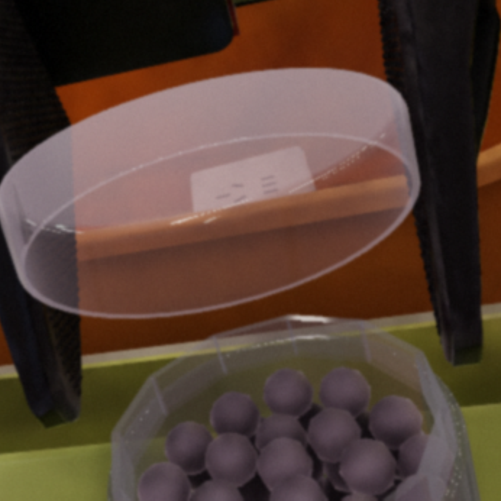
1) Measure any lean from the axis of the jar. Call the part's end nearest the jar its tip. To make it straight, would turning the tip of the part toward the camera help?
No
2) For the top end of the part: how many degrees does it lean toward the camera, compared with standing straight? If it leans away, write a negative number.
-6°
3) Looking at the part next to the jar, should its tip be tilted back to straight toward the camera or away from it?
Its tip should be tilted back away from the camera.
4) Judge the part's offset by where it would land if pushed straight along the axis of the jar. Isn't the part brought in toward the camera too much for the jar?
No
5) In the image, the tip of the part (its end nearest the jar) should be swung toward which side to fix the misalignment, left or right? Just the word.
right
